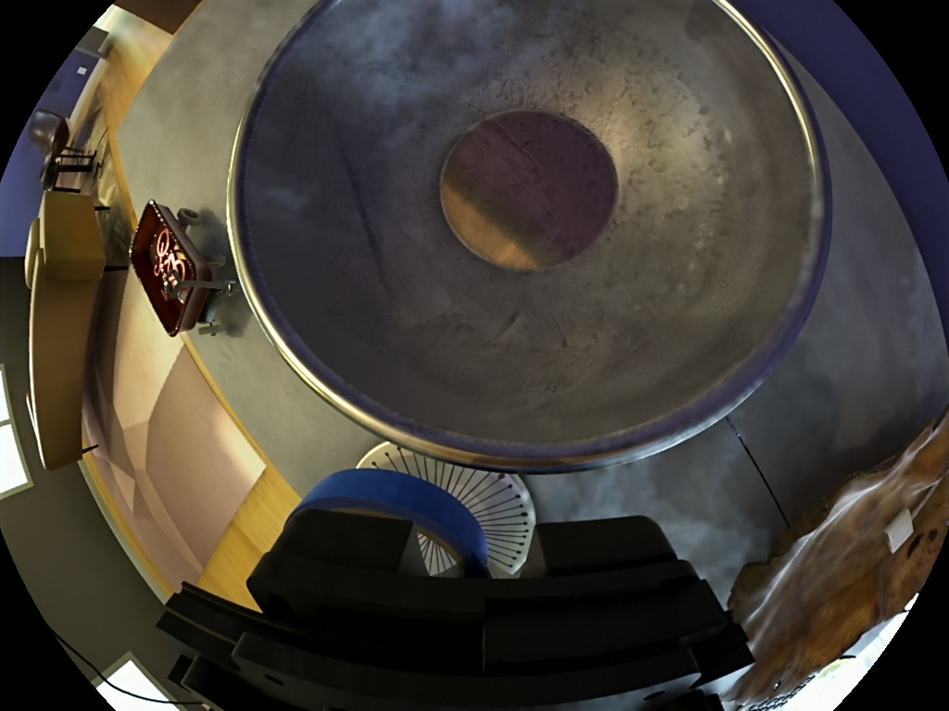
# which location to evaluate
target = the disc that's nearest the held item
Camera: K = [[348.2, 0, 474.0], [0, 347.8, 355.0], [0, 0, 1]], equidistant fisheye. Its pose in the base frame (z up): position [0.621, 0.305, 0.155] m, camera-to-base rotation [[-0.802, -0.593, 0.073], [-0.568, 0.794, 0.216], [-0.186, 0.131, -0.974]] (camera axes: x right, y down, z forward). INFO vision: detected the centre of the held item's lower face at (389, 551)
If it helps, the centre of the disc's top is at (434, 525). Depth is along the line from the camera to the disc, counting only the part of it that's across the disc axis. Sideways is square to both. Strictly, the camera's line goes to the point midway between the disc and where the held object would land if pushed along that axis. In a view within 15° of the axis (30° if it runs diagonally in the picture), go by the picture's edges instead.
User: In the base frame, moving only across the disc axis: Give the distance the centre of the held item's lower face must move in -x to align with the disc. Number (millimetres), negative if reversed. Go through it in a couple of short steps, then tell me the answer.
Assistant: Move right ≈ 13.0 mm, along [-0.99, -0.15, 0.00]
Move away from the camera ≈ -9.6 mm, along [-0.15, 0.99, 0.00]
x: 13.0 × -0.99 + -9.6 × -0.15 = -11.4 mm
Final answer: 11.4
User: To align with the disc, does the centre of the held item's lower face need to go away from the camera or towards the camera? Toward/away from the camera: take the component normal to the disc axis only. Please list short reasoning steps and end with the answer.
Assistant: Leading end at (389, 551), disc at (434, 525)
Gap along the axis ≈ 25.0 mm
Pushed straight on, it lands at (406, 524)
Its miss has a component of 13.2 px away from the camera
Scale that way ≈ 1.37 px/mm
Offset = 13.2 / 1.37 = 9.6 mm
Final answer: towards
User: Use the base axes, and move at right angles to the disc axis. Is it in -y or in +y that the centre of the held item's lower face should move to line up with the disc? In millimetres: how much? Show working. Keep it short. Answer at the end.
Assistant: Move right ≈ 13.0 mm, along [-0.99, -0.15, 0.00]
Move away from the camera ≈ -9.6 mm, along [-0.15, 0.99, 0.00]
y: 13.0 × -0.15 + -9.6 × 0.99 = -11.5 mm
Final answer: 11.5 mm -y
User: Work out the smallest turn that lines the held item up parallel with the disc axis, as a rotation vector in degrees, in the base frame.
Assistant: [-5, 8, 0]
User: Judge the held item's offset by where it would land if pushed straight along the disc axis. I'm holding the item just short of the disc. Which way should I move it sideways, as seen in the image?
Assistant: Right.
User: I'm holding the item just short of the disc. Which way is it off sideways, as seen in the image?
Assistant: Left.
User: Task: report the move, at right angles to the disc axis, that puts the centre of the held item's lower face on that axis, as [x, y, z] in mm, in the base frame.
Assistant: [-11.5, -11.4, 0.0]
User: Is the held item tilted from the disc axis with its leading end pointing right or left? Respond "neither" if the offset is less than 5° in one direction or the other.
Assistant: left
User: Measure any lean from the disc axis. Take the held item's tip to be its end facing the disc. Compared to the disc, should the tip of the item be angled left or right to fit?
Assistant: Right.
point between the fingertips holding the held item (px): (475, 568)
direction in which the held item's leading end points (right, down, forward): [0.02, -0.15, 0.99]
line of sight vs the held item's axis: 44°
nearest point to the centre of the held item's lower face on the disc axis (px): (419, 553)
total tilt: 10°
